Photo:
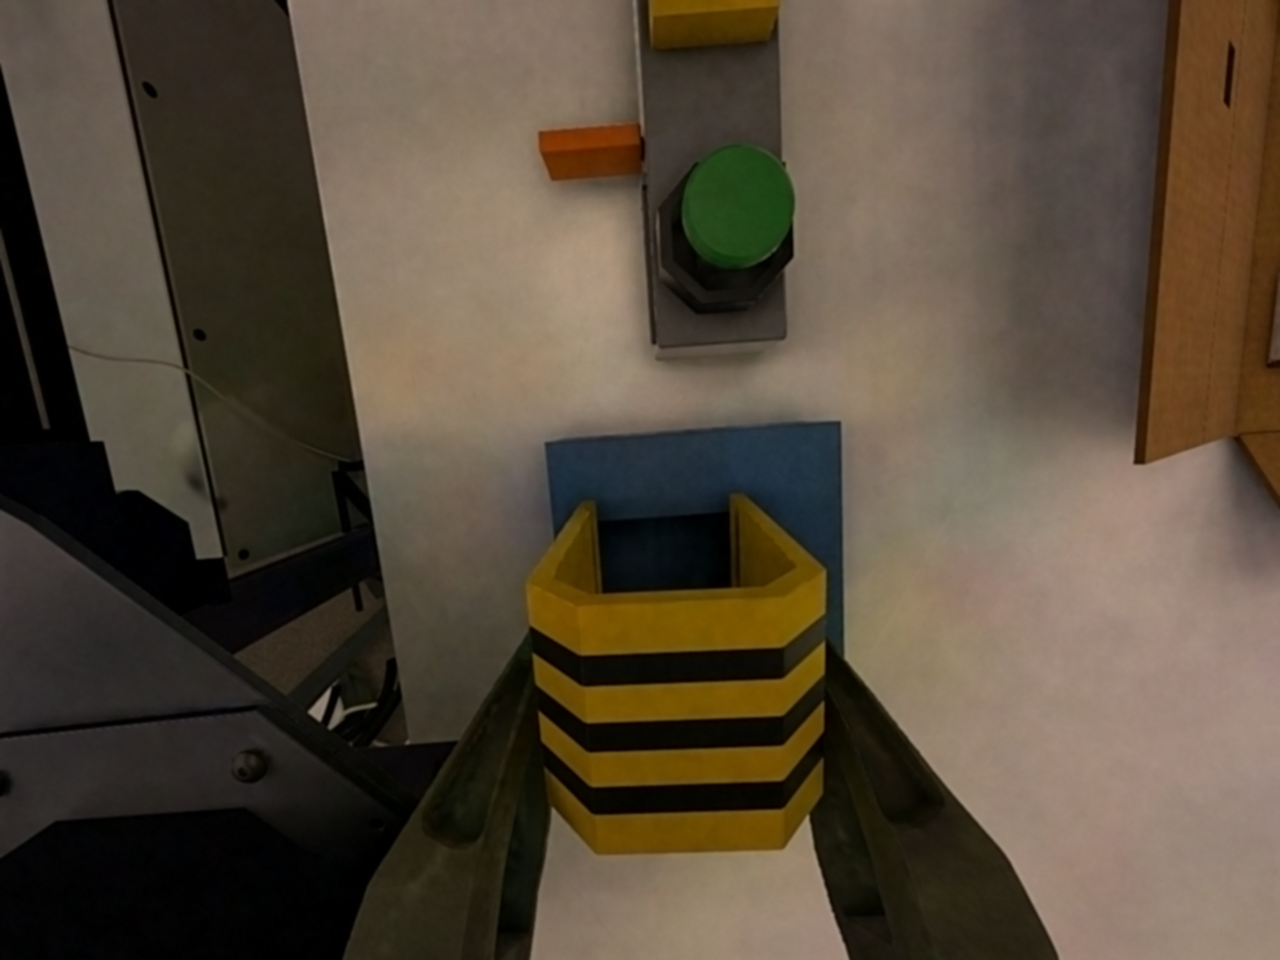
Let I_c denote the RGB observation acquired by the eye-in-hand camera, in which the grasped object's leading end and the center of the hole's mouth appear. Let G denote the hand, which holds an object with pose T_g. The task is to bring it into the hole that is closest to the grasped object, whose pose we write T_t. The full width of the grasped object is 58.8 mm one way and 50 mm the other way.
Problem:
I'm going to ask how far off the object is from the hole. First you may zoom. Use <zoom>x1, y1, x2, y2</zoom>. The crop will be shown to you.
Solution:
<zoom>360, 370, 840, 850</zoom>
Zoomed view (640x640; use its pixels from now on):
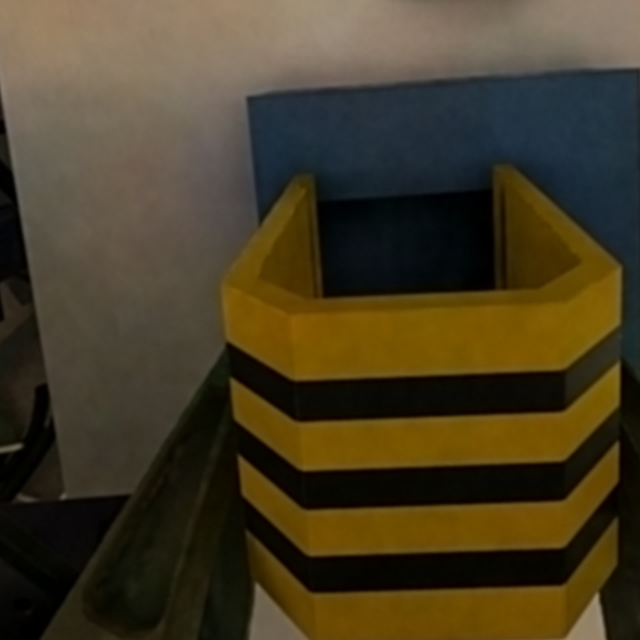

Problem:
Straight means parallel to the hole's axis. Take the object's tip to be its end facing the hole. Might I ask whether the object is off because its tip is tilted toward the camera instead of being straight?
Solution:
Yes

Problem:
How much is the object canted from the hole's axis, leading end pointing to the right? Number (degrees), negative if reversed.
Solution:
1

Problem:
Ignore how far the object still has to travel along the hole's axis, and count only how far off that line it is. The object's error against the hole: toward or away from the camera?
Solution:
Toward

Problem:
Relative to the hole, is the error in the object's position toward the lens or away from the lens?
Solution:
Toward the lens

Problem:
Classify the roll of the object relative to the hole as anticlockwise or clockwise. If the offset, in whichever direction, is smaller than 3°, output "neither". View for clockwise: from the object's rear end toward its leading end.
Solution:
neither

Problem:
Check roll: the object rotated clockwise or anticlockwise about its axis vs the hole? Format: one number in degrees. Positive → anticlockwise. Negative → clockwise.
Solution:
-1

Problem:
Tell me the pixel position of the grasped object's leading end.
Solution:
[407, 256]

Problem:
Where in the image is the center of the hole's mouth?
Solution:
[410, 283]

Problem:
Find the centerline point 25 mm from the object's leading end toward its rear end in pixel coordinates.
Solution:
[411, 293]

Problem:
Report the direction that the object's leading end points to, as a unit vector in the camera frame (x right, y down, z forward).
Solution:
[0.02, -0.16, 0.99]

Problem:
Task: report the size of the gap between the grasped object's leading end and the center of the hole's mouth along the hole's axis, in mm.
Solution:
3

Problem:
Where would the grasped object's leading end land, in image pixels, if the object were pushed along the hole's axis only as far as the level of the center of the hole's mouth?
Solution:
[406, 253]

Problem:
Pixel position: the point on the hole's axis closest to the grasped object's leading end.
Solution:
[411, 287]
